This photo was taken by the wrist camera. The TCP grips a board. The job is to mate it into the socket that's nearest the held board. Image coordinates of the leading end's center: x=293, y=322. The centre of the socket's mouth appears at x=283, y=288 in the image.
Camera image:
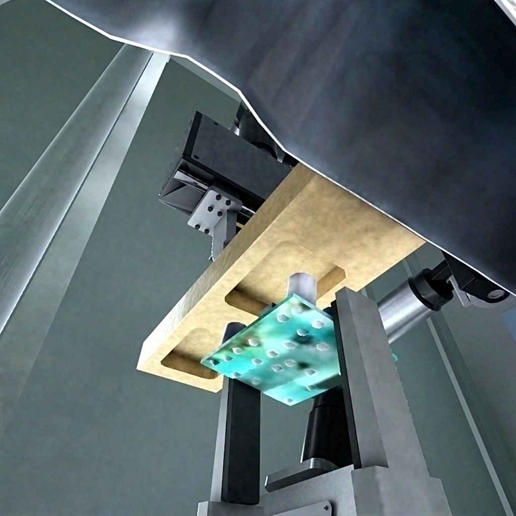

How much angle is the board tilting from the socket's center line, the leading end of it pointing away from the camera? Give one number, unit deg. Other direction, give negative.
+2
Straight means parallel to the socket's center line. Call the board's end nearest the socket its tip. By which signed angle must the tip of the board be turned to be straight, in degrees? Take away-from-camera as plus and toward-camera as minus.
-2°
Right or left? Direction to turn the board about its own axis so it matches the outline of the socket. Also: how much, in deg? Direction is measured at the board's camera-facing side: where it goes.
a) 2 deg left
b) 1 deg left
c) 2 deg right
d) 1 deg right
a
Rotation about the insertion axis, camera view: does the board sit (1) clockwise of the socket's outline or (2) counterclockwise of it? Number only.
1
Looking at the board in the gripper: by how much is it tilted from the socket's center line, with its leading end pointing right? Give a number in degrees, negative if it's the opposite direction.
+7
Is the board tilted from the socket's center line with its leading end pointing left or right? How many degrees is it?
right, 7 deg
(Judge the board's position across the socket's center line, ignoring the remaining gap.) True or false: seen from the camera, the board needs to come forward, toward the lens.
False
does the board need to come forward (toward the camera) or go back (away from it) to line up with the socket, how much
back, 18 mm
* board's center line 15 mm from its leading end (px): x=290, y=358
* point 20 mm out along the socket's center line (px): x=285, y=324
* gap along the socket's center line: 32 mm
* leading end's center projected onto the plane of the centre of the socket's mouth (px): x=288, y=260
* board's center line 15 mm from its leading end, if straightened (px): x=295, y=358
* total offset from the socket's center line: 18 mm
